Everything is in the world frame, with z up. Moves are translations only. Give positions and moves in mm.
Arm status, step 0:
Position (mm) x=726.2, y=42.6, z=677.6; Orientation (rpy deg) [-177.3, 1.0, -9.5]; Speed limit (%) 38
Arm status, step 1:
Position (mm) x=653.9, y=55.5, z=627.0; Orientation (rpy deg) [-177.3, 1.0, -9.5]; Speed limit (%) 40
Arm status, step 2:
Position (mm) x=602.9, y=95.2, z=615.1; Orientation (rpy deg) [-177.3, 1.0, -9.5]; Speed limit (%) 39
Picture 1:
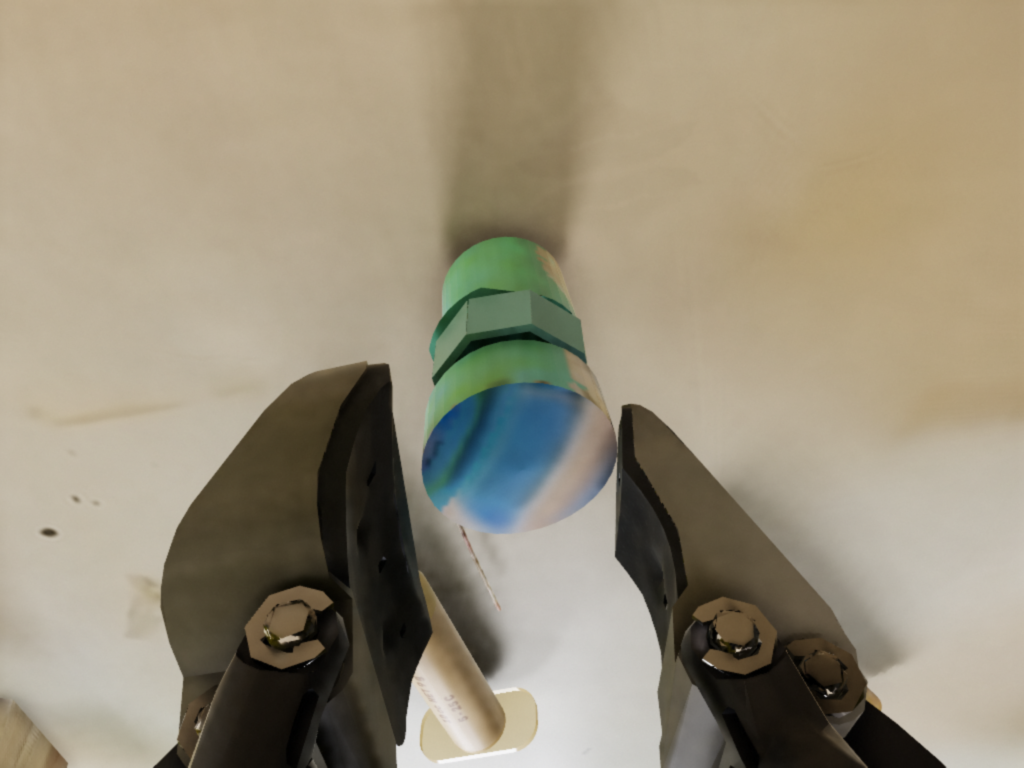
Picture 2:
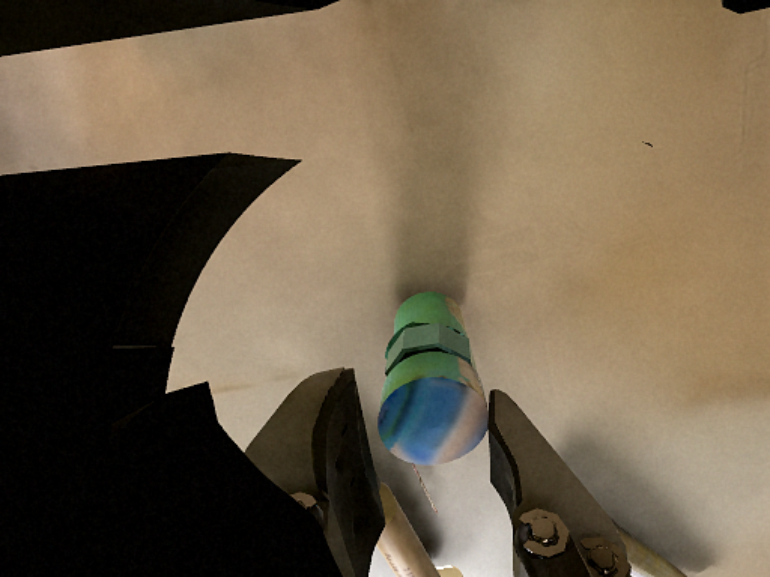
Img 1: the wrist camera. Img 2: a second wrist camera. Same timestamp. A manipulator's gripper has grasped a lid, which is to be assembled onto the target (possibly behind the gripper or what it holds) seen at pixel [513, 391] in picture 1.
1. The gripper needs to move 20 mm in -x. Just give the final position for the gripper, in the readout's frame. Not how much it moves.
x=582.9, y=95.2, z=615.1
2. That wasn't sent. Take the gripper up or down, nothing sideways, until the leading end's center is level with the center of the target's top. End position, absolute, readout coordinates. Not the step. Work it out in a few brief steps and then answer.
Now at x=602.9, y=95.2, z=615.1
Move by x=0.0, y=0.0, z=-1.7
x: 602.9 + 0.0 = 602.9
y: 95.2 + 0.0 = 95.2
z: 615.1 - 1.7 = 613.4
=> x=602.9, y=95.2, z=613.4
